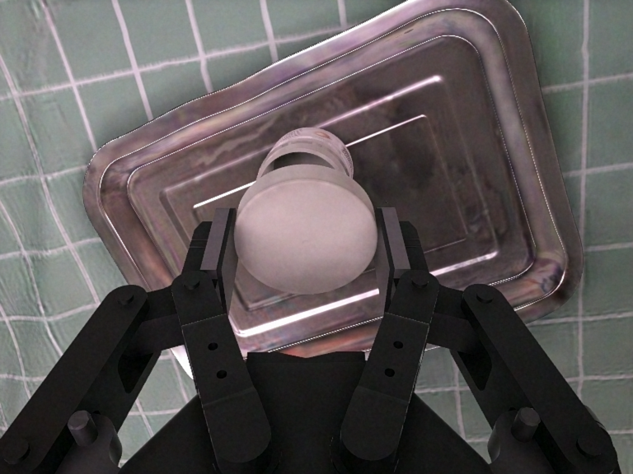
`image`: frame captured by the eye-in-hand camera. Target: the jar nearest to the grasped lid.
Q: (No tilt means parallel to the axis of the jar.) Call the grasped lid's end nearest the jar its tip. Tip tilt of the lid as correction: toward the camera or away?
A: As correction, the tip should be tilted 11° away from the camera.
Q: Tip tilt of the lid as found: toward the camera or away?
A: As found, the tip is tilted 11° toward the camera.
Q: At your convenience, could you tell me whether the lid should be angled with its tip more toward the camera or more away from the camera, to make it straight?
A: Away
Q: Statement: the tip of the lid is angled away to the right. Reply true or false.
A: false
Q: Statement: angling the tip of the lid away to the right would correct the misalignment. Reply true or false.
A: true
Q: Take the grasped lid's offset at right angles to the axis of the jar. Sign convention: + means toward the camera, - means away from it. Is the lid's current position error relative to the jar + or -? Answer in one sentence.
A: The error is +.
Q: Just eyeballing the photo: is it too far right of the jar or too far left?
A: It's too far right.
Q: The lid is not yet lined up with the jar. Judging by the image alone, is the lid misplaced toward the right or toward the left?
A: Toward the right
